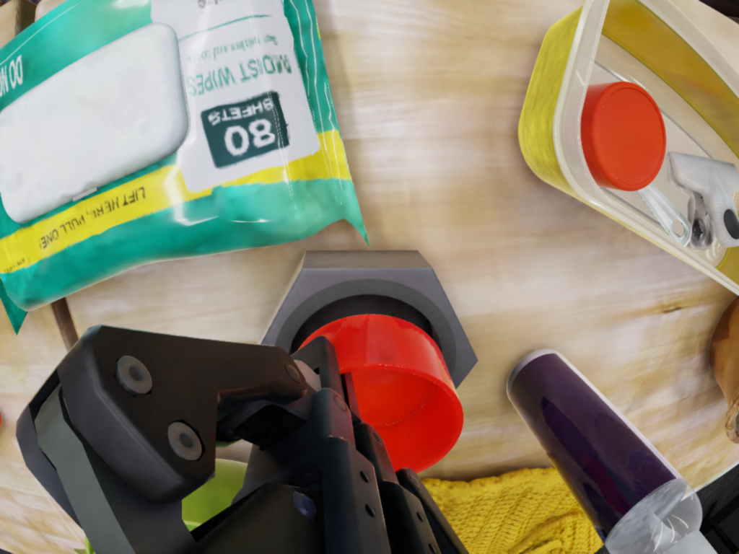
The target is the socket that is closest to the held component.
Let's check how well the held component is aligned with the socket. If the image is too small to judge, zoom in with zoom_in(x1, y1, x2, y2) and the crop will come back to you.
zoom_in(240, 190, 550, 500)
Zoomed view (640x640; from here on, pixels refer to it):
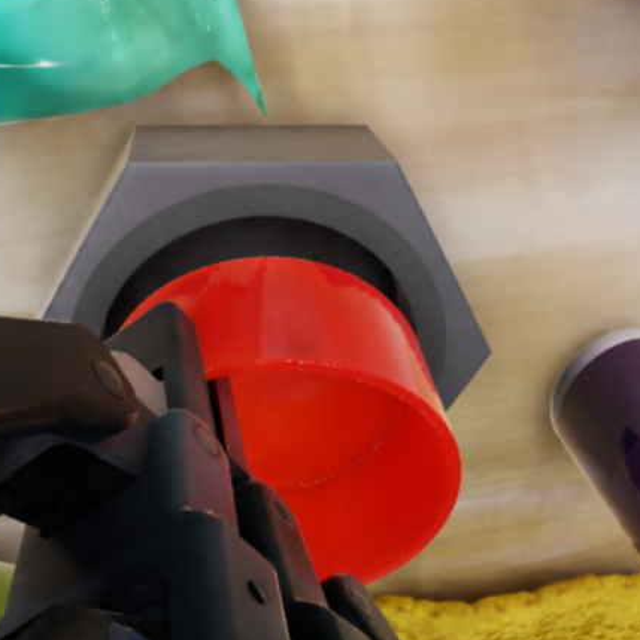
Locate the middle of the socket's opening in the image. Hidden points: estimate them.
(260, 365)
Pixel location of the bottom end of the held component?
(263, 386)
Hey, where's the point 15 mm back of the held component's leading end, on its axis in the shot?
(267, 432)
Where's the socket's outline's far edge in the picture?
(280, 485)
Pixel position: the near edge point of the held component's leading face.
(240, 255)
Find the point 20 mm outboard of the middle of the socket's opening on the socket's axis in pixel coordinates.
(268, 412)
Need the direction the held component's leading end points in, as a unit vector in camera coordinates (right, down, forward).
[-0.05, -0.45, 0.89]
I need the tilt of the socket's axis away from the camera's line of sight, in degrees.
32
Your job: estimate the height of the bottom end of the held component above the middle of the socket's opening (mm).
14.3
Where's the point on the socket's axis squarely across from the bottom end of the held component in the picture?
(265, 398)
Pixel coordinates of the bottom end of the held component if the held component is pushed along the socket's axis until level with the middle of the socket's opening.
(258, 353)
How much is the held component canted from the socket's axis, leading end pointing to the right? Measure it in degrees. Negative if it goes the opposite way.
3
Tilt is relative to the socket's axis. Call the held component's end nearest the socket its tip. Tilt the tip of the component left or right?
Left
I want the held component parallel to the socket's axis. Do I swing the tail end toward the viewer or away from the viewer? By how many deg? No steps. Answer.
8 degrees toward
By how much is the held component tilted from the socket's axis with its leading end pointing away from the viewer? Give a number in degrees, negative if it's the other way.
-8
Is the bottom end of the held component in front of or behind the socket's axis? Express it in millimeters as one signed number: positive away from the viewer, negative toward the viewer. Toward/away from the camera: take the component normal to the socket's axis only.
-3.5
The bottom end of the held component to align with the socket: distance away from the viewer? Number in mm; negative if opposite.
3.5
